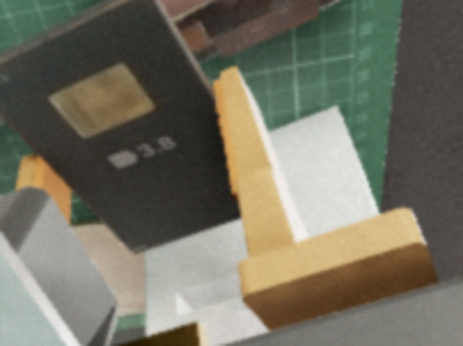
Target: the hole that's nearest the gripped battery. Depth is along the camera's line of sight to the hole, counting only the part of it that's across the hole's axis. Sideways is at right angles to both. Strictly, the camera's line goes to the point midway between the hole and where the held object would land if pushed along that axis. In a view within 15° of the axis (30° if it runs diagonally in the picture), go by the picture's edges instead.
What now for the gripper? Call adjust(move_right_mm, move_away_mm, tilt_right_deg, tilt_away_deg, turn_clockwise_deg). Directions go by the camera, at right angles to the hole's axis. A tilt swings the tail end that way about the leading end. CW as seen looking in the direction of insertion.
adjust(0.8, -2.5, 0, 0, -1)
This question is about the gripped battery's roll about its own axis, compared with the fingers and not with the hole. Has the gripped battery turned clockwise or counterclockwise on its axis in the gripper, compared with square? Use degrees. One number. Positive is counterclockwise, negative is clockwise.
-1
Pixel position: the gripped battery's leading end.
[203, 227]
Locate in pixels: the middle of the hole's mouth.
[247, 281]
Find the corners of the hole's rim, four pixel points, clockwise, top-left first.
[175, 292], [322, 246], [328, 269], [177, 315]
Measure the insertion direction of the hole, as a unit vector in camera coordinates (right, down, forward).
[0.45, 0.60, 0.66]
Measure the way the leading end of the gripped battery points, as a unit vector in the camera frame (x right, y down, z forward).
[0.46, 0.60, 0.66]
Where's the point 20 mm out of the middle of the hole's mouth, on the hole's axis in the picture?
[223, 249]
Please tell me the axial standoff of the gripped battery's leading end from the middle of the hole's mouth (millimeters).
31
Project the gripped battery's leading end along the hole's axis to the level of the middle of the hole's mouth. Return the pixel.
[242, 278]
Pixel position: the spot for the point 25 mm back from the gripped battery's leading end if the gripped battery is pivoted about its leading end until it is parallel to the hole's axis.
[164, 176]
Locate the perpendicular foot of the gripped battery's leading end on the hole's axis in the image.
[209, 230]
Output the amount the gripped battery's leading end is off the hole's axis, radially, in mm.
3
